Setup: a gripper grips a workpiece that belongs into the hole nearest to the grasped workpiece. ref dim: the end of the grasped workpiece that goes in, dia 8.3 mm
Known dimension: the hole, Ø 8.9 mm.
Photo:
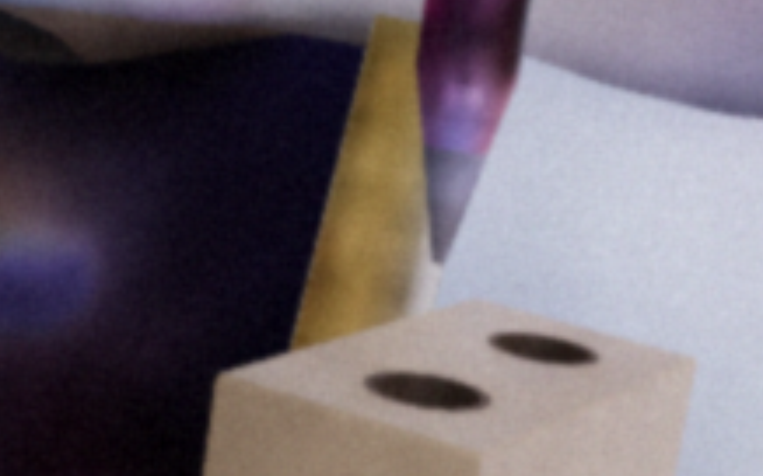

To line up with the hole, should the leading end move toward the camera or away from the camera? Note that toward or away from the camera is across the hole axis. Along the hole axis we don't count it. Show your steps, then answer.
Leading end at (438, 263), hole at (427, 391)
Gap along the axis ≈ 11.3 mm
Pushed straight in, it lands at (416, 402)
Its miss has a component of 12.6 px toward the camera
Scale that way ≈ 3.44 px/mm
Offset = 12.6 / 3.44 = 3.7 mm
Answer: Away
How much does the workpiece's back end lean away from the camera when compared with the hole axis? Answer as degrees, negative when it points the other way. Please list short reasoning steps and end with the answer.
Leading end at (438, 263)
10 mm back along its center line: (457, 136)
If it were straight, that would be at (458, 137)
The difference has a component of 2.1 px away from the camera
At about 1.96 px/mm, that's 2.1 / 1.96 = 1.1 mm
Its back end leans asin(1.1 / 10) = 6° that way, so its leading end points toward the camera
Answer: +6
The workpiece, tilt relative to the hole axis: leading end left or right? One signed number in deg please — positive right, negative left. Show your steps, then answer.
Leading end at (438, 263)
10 mm back along its center line: (457, 136)
If it were straight, that would be at (458, 137)
The difference has a component of 0.7 px left
At about 13.0 px/mm, that's 0.7 / 13.0 = 0.1 mm
Its back end leans asin(0.1 / 10) = 1° that way, so its leading end points right
Answer: +1
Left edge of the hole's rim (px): (373, 382)
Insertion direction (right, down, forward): [-0.16, 0.96, 0.23]
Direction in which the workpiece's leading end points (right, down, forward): [-0.15, 0.98, 0.13]
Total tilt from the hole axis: 6°
